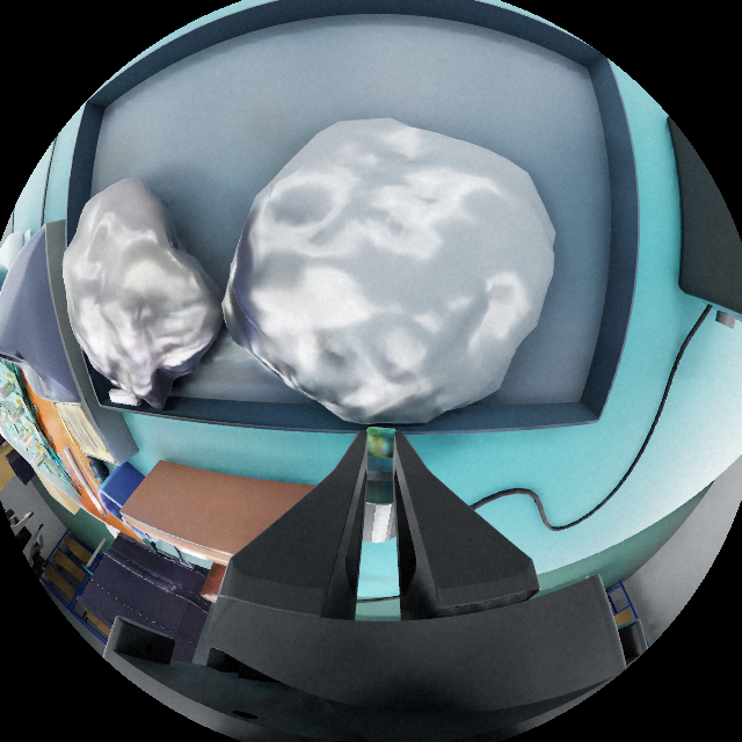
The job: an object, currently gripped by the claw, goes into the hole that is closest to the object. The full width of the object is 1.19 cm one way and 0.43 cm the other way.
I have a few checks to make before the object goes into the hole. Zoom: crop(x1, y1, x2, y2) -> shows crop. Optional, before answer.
crop(300, 400, 420, 520)
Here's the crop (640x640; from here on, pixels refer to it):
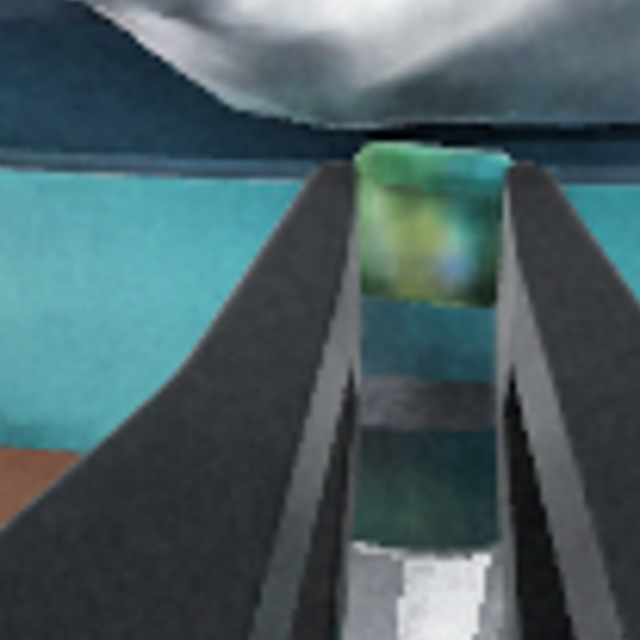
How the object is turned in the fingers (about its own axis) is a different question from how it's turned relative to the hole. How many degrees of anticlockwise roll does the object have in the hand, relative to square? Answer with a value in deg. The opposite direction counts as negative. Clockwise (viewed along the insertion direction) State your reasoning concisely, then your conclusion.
Across its leading end, its midline runs from (351, 285) to (503, 301)
Square in the fingers, that would run from (350, 290) to (503, 296)
So it's rolled about 6° clockwise
Final answer: -6
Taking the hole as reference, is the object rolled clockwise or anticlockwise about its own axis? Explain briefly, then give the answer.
Across its leading end, its midline runs from (351, 285) to (503, 301)
Matched to the hole, that would run from (350, 290) to (503, 296)
So it's rolled about 6° clockwise
Final answer: Clockwise
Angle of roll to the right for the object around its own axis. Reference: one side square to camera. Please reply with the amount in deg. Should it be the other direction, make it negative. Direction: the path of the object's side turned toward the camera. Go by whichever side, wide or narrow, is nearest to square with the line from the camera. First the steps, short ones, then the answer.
Across its leading end, its midline runs from (351, 285) to (503, 301)
Square to the camera, that would run from (350, 288) to (503, 298)
So it's rolled about 3° to the left
Final answer: -3
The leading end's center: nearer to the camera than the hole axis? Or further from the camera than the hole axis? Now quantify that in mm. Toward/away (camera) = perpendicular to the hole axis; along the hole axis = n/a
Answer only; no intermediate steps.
Nearer, 0.9 mm
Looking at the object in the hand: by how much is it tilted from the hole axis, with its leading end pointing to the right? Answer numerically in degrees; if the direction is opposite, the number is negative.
1
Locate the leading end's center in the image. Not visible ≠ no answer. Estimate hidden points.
(426, 294)
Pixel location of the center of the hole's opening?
(421, 403)
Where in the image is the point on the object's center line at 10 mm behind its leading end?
(434, 195)
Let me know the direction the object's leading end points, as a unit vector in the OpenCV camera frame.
[-0.04, 0.91, 0.41]
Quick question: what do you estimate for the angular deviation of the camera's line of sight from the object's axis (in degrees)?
48°
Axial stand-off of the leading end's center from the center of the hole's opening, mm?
13.4 mm
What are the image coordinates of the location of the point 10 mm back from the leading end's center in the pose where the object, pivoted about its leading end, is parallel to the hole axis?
(437, 194)
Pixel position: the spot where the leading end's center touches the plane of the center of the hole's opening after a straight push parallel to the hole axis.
(414, 410)
